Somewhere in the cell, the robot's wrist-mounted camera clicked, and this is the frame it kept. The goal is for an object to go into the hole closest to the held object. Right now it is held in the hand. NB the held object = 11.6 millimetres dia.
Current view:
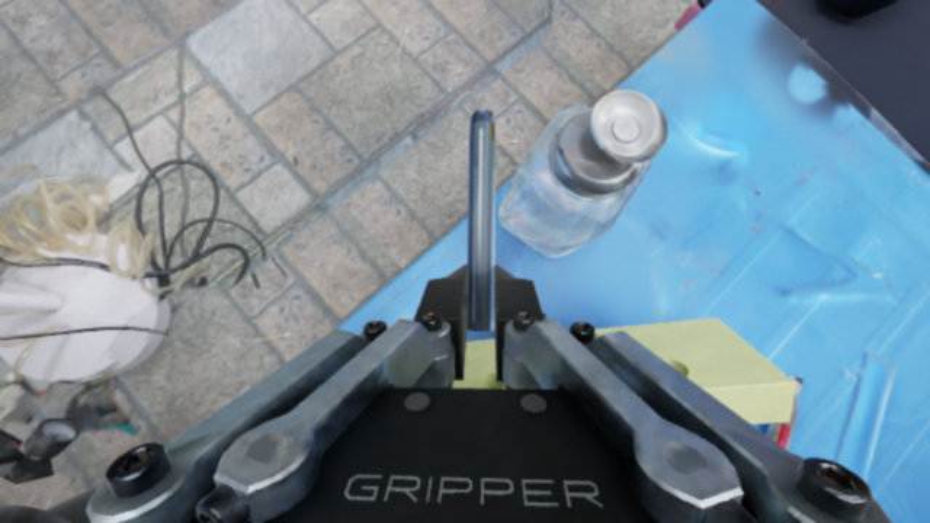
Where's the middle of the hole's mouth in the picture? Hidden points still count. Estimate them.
[489, 383]
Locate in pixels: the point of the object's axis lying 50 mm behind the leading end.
[481, 208]
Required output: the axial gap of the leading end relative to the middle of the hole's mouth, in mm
27.2 mm
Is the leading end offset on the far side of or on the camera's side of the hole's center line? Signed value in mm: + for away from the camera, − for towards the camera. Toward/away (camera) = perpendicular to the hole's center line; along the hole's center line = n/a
-0.2
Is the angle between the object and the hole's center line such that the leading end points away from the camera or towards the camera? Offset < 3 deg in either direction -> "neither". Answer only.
towards
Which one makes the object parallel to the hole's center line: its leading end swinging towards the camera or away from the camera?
away
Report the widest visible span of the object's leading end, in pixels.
28 px
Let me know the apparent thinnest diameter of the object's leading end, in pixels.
4 px
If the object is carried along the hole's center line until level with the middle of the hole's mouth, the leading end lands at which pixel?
[489, 383]
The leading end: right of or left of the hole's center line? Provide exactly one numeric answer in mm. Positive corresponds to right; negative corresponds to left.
0.3
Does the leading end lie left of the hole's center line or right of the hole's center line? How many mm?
right, 0.3 mm
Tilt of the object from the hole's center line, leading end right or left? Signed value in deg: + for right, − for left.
-10
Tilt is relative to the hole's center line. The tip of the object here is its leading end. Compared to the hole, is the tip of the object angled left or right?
Left.
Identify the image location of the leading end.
[480, 329]
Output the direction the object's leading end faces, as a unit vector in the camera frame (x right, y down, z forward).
[-0.01, 1.00, -0.05]
